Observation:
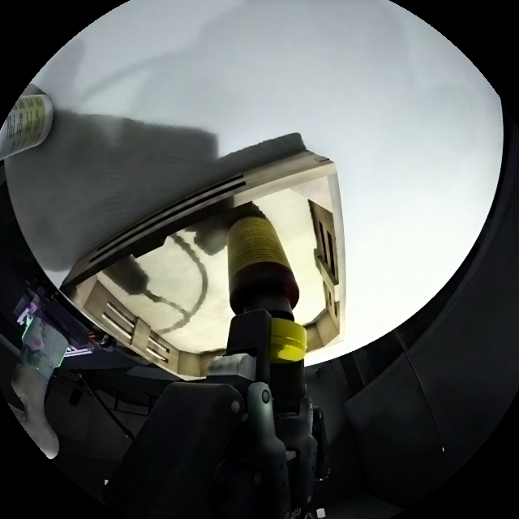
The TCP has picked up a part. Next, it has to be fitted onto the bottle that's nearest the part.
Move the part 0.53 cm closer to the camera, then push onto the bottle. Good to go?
No. That move goes the wrong way. Tilt the part's rear end 16° right and 5° closer to the camera, pivoting on its leading end. Shift the part 0.53 cm farther from the camera. Then push it straight on.
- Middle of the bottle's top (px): (270, 325)
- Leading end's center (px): (272, 332)
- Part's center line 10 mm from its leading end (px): (271, 348)
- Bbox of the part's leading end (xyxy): [239, 317, 306, 344]
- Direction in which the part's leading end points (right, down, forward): [0.12, -0.71, 0.69]
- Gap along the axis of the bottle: 0.90 cm
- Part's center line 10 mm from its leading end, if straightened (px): (276, 347)
